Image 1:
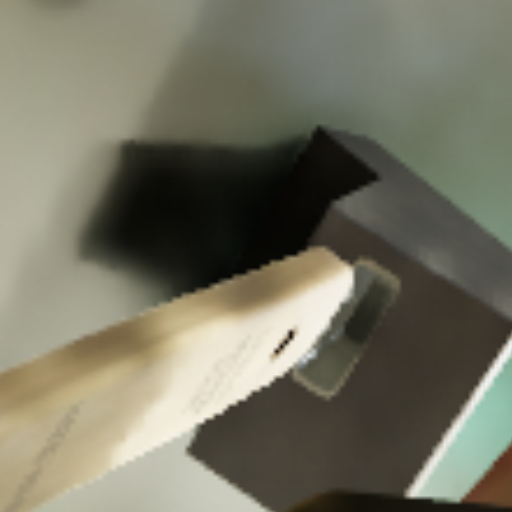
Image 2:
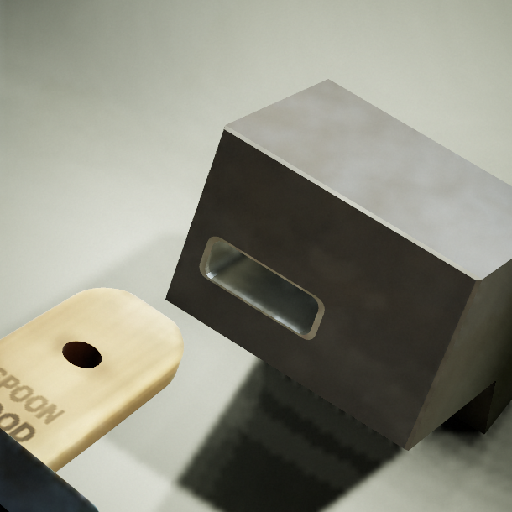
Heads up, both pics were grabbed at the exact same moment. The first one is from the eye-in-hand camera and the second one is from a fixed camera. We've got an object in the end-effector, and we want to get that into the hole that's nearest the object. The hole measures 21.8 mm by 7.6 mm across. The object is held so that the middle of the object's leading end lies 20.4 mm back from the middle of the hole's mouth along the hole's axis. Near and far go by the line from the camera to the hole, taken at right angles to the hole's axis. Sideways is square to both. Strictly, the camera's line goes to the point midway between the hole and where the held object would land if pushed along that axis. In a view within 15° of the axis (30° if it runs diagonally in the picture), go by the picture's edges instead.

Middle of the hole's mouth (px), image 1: (345, 329)
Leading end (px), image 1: (315, 302)
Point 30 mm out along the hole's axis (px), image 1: (291, 371)
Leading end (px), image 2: (150, 319)
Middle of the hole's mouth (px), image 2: (261, 287)
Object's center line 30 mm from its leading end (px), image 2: (38, 396)
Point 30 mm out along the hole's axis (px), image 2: (161, 346)
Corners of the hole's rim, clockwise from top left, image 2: (215, 237), (321, 302), (307, 338), (202, 273)
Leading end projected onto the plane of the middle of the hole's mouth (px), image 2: (218, 281)
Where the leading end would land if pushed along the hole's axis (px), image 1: (350, 278)

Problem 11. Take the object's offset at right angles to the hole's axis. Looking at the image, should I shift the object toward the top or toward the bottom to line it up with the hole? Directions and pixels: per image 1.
Shift it toward the bottom of the image.

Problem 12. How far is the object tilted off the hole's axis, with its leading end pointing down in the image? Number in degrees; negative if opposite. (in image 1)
1

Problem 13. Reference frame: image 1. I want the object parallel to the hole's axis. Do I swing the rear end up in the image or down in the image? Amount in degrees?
Down, 1°

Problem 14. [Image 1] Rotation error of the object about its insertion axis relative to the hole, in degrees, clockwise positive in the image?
+3

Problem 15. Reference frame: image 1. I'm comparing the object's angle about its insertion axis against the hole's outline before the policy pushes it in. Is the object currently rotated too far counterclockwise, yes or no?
No.

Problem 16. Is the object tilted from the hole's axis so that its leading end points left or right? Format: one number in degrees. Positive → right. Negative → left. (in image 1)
4

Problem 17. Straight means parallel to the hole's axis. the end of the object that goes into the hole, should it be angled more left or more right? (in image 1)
left
